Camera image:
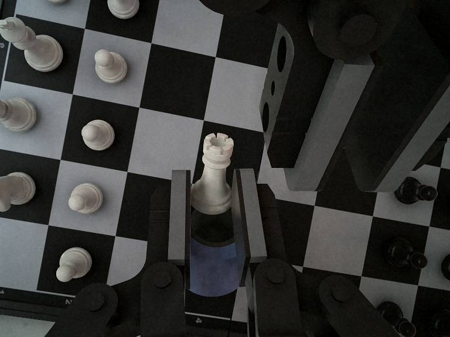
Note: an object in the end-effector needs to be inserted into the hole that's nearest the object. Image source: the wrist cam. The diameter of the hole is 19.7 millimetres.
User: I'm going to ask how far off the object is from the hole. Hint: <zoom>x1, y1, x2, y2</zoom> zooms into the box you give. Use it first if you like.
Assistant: <zoom>130, 130, 280, 280</zoom>
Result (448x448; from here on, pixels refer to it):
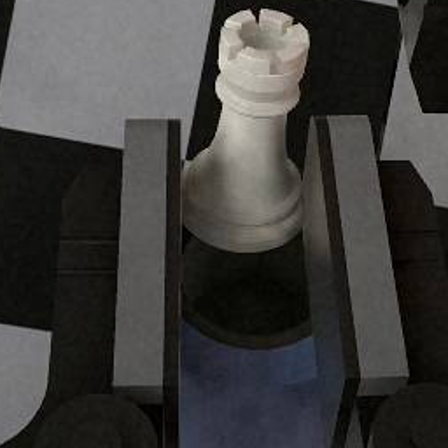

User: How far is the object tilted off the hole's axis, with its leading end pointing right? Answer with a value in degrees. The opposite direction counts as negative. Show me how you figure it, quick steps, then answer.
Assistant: Leading end at (240, 208)
20 mm back along its center line: (257, 91)
If it were straight, that would be at (248, 109)
The difference has a component of 7.0 px right
At about 8.27 px/mm, that's 7.0 / 8.27 = 0.8 mm
Its back end leans asin(0.8 / 20) = 2° that way, so its leading end points left
Answer: -2

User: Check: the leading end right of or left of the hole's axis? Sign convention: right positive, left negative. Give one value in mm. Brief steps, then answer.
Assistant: Leading end at (240, 208), hole at (255, 270)
Gap along the axis ≈ 4.4 mm
Pushed straight in, it lands at (239, 227)
Its miss has a component of 20.0 px left
Scale that way ≈ 7.52 px/mm
Offset = 20.0 / 7.52 = 2.7 mm
Answer: -2.7

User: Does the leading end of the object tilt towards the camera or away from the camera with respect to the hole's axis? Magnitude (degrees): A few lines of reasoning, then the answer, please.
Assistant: If it were straight, the object would be seen about 37° from end-on
It's seen about 46° from end-on
Its back end leans 46 - 37 = 9° away from the camera, so its leading end points towards the camera
Answer: 9° towards

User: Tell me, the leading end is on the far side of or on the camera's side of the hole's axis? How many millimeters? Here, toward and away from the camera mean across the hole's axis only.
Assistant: 6.7 mm to the far side

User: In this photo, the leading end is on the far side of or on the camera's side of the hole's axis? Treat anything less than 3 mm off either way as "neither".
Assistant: Far side
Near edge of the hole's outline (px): (249, 335)
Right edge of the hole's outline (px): (330, 277)
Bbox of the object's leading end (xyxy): [175, 164, 305, 255]
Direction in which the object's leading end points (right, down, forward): [-0.12, 0.76, 0.64]
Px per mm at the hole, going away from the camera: 6.4
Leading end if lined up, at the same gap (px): (257, 251)
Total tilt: 10°
